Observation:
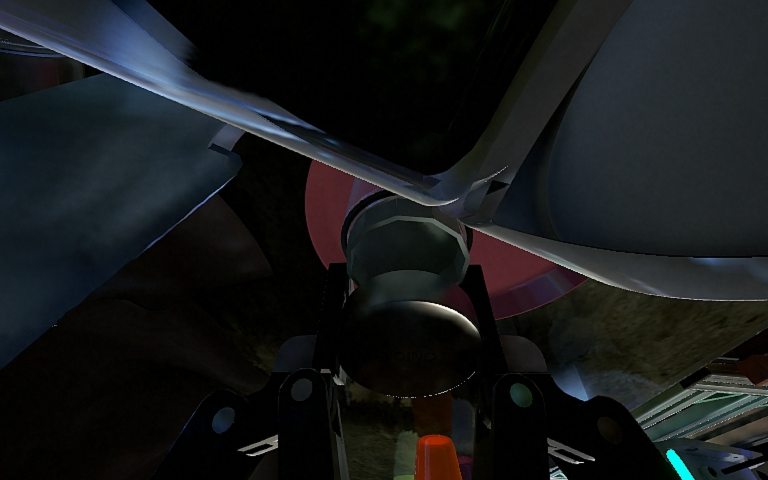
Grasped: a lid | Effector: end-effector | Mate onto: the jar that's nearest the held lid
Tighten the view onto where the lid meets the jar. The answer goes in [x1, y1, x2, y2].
[280, 190, 520, 430]
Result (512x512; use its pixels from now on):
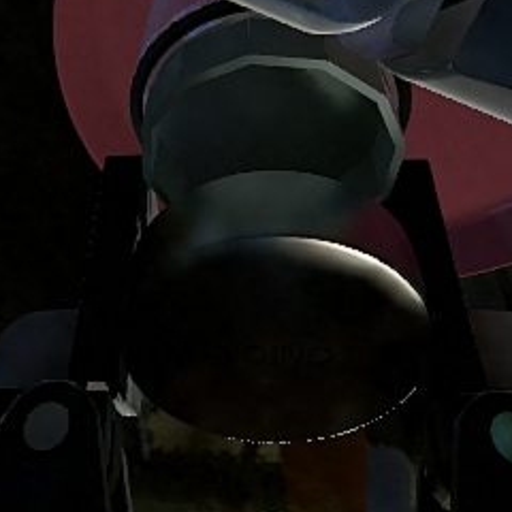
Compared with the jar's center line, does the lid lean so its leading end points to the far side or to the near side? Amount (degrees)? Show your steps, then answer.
If it were straight, the lid would be seen about 56° from end-on
It's seen about 47° from end-on
Its rear end leans 56 - 47 = 9° to the near side, so its leading end points to the far side
Answer: far side, 9 deg
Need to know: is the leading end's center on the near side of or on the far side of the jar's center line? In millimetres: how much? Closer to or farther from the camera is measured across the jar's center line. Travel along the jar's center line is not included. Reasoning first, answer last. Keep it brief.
Leading end at (271, 283), jar at (270, 163)
Gap along the axis ≈ 6.6 mm
Pushed straight on, it lands at (270, 248)
Its miss has a component of 85.0 px to the far side
Scale that way ≈ 4.37 px/mm
Offset = 85.0 / 4.37 = 19.5 mm
Answer: far side, 19.5 mm
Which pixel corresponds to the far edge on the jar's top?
(273, 245)
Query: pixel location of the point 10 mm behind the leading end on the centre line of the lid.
(274, 337)
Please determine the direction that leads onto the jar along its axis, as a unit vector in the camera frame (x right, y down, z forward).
[0.04, -0.64, 0.77]
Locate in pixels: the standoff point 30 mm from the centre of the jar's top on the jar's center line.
(277, 366)
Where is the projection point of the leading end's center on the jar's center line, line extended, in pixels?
(272, 197)
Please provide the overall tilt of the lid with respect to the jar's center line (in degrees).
9 deg
